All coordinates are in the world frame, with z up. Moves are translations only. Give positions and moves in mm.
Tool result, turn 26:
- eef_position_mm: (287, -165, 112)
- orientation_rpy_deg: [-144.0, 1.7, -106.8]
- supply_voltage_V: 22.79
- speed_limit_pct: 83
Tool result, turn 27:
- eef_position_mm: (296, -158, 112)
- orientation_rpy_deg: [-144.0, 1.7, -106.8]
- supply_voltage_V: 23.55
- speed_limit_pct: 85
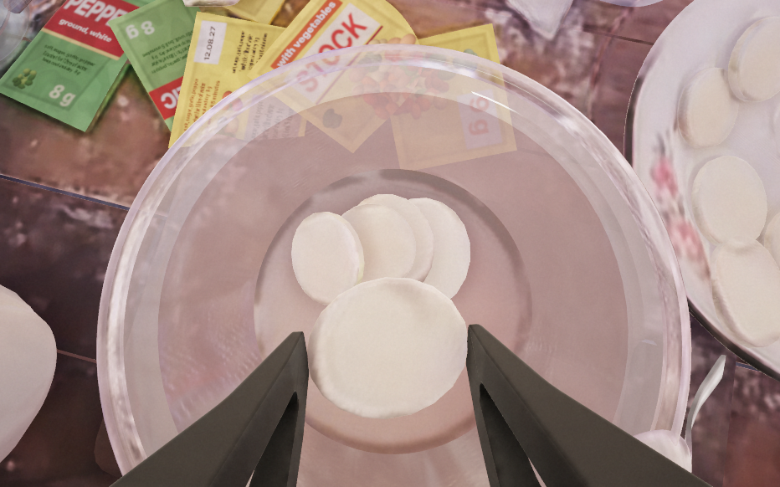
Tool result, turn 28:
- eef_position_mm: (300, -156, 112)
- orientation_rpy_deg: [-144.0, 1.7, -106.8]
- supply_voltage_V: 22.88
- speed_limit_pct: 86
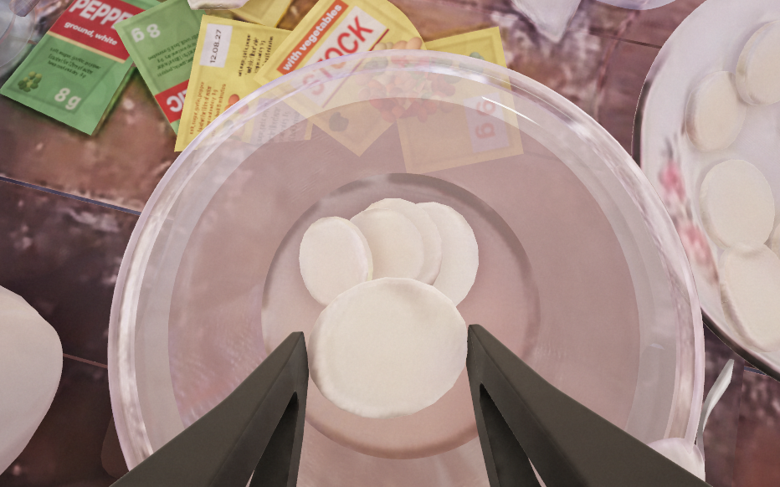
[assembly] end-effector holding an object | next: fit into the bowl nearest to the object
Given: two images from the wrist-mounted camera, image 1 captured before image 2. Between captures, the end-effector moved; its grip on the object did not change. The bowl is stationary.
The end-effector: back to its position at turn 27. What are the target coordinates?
(296, -158, 112)
